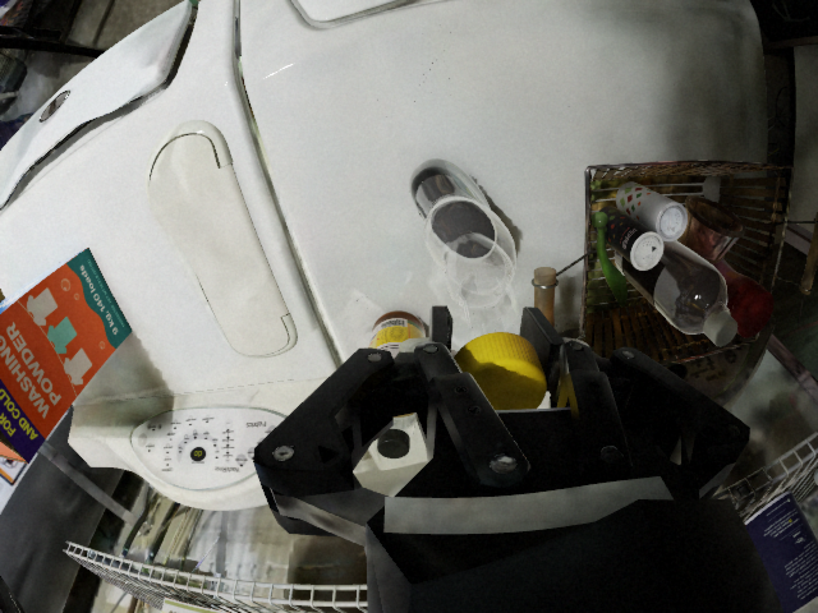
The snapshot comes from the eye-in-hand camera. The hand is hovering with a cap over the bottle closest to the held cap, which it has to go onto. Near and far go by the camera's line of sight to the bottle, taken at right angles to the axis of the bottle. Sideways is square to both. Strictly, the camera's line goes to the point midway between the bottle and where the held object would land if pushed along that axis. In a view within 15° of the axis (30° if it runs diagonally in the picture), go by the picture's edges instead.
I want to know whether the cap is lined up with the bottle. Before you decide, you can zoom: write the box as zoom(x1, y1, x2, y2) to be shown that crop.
zoom(400, 250, 580, 430)
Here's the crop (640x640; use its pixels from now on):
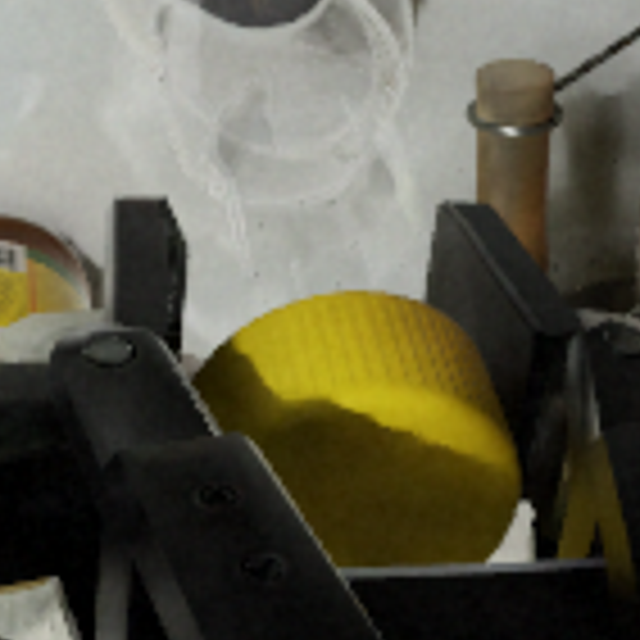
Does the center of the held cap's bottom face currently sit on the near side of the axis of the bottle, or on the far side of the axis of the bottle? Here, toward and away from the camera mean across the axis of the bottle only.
Near side
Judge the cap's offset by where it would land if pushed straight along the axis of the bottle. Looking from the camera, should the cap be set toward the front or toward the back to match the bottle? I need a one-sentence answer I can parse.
It should be set toward the back.
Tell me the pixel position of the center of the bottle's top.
(331, 225)
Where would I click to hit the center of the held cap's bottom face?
(335, 419)
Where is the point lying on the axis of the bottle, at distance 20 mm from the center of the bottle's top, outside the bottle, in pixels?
(360, 308)
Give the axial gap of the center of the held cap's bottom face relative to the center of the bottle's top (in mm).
47.1
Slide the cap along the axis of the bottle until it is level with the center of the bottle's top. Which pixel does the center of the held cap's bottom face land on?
(272, 197)
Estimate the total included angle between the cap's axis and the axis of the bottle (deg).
1
